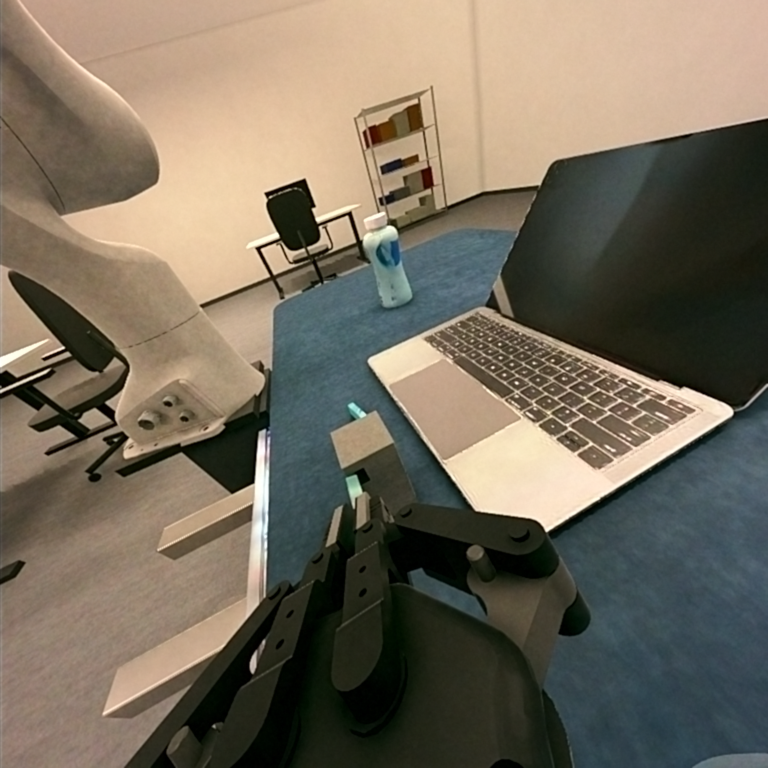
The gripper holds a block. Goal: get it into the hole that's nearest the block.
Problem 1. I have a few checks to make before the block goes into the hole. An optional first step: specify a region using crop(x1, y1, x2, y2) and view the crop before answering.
crop(290, 440, 390, 540)
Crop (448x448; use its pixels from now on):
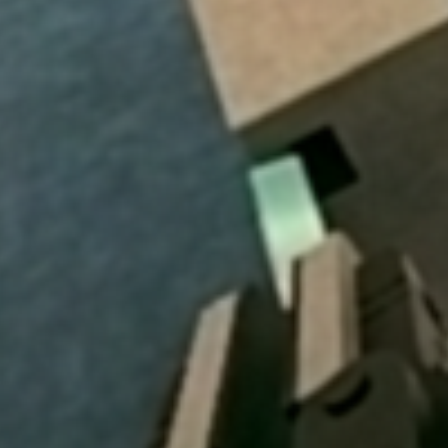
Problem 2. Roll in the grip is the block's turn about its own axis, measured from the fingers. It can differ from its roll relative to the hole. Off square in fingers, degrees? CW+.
+21°
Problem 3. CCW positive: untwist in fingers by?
+21°
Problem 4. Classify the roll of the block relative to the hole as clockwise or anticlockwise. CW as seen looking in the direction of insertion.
clockwise
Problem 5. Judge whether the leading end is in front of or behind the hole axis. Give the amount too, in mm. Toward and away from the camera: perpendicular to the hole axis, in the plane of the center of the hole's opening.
behind, 1.0 mm
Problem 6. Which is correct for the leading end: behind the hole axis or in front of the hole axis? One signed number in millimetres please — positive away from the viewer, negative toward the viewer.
+1.0
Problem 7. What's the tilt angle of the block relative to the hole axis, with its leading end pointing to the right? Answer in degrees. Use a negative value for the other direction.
+1
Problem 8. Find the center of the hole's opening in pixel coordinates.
[320, 165]
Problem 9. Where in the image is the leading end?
[279, 192]
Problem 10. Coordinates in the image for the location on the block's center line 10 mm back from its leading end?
[295, 245]
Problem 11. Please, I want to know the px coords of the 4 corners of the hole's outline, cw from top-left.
[275, 150], [329, 122], [362, 180], [310, 207]
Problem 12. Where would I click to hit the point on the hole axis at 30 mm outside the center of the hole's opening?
[383, 334]
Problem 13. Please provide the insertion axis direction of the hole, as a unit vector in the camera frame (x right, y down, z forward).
[-0.36, -0.49, 0.79]
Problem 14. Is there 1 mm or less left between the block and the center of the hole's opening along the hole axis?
yes
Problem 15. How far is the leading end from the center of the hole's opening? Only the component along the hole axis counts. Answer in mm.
0.8 mm
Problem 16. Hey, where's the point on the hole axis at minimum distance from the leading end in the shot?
[321, 169]
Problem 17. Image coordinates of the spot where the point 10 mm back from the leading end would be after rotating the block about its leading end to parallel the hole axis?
[297, 245]
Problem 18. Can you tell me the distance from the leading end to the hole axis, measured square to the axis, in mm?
7.2 mm
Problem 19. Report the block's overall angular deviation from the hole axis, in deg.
2°
